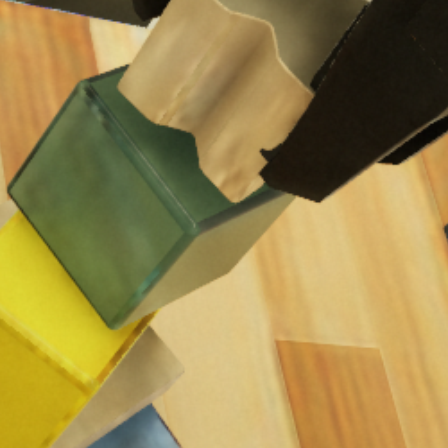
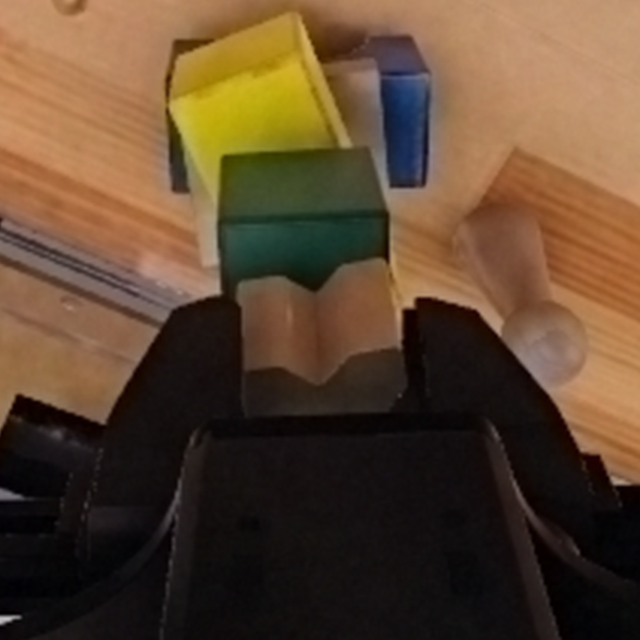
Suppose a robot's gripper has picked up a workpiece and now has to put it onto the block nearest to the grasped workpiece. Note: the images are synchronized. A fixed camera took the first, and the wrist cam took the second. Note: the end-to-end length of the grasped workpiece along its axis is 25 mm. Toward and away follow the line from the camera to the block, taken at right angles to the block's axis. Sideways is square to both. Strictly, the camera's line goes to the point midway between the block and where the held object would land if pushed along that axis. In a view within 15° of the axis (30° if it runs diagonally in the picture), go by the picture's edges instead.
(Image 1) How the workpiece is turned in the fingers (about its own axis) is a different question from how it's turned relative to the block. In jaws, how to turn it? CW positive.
+9°
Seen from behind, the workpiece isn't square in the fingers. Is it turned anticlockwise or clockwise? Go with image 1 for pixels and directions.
anticlockwise
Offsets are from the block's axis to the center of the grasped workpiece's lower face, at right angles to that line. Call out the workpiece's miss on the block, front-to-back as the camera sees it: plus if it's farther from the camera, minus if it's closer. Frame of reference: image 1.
-3.6 mm
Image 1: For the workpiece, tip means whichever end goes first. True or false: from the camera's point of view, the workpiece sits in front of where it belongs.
True
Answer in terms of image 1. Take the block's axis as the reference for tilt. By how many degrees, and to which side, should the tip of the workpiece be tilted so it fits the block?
2° to the left
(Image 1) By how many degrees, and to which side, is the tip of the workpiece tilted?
2° to the right
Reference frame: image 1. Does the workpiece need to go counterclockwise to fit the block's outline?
No
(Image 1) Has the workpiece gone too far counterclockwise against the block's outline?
Yes
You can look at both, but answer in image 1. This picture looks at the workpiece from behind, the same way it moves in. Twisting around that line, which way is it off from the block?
Counterclockwise.
